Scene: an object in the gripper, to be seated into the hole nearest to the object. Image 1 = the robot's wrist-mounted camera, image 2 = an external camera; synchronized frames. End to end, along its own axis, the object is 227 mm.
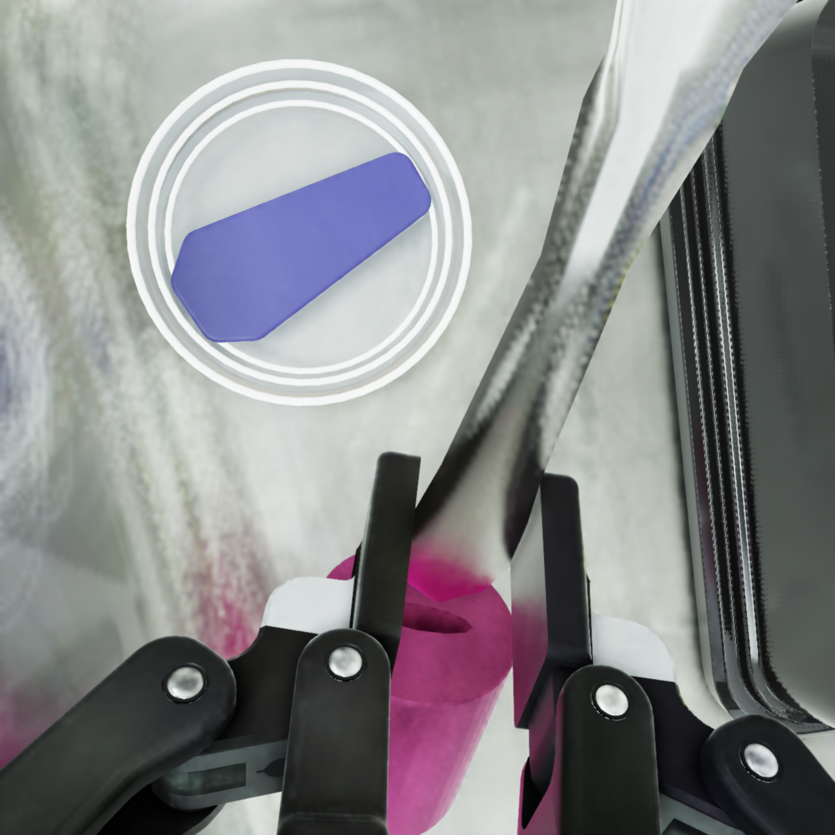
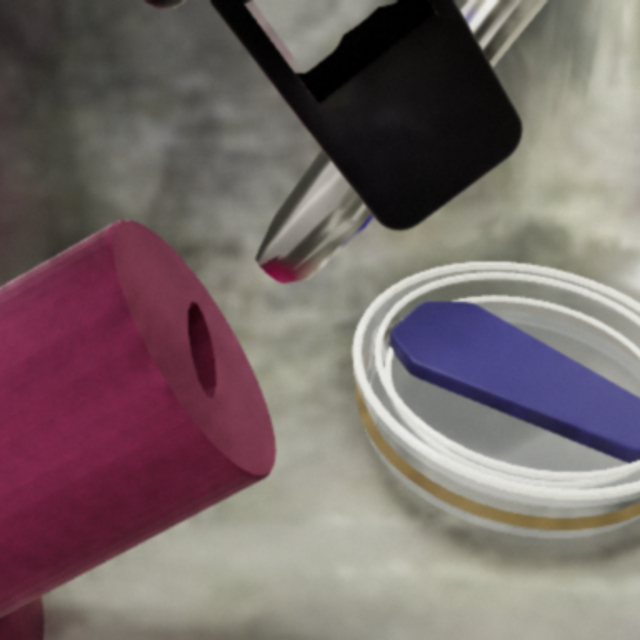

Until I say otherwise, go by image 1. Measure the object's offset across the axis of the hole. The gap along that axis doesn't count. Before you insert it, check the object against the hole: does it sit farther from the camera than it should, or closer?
Closer
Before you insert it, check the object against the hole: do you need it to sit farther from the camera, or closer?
Farther
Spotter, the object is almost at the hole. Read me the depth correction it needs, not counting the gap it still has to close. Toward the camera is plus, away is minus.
-6.4 mm
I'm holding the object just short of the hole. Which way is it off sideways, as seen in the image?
Right.
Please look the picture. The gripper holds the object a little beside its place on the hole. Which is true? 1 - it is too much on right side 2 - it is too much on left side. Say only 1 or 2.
1
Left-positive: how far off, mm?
-2.4 mm
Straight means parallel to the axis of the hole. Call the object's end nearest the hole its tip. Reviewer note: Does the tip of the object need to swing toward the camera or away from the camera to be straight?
The tip needs to swing 21° toward the camera.
